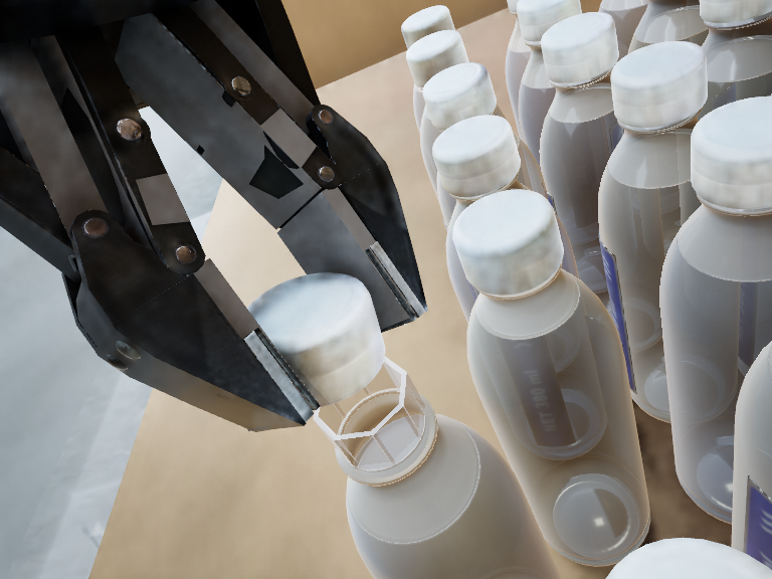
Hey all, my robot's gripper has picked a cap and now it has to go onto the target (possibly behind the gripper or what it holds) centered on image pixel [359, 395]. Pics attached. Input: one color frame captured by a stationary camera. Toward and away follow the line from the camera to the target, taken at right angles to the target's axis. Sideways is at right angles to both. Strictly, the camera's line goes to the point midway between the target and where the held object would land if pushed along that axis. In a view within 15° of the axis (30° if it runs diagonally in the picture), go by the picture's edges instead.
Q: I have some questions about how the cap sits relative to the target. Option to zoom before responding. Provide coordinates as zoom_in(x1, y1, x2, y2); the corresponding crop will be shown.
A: zoom_in(180, 230, 430, 480)
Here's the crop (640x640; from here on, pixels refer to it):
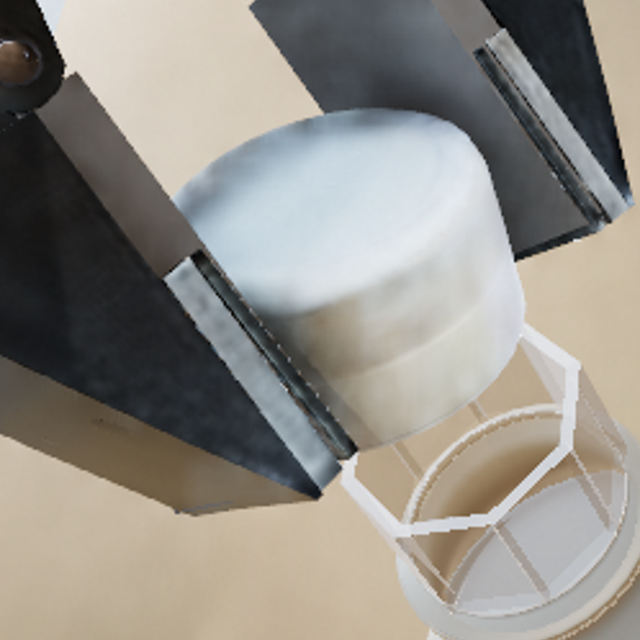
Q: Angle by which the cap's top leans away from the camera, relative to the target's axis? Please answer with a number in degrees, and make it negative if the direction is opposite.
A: 5
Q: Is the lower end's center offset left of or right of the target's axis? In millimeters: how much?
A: left, 3.3 mm
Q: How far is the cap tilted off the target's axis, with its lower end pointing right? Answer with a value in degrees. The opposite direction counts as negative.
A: -13
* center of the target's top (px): (459, 422)
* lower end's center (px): (364, 343)
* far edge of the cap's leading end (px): (311, 269)
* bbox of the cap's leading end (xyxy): [202, 245, 526, 462]
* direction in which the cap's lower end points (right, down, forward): [0.21, 0.84, 0.50]
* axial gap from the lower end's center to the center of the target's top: 13.0 mm
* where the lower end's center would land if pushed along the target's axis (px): (419, 422)
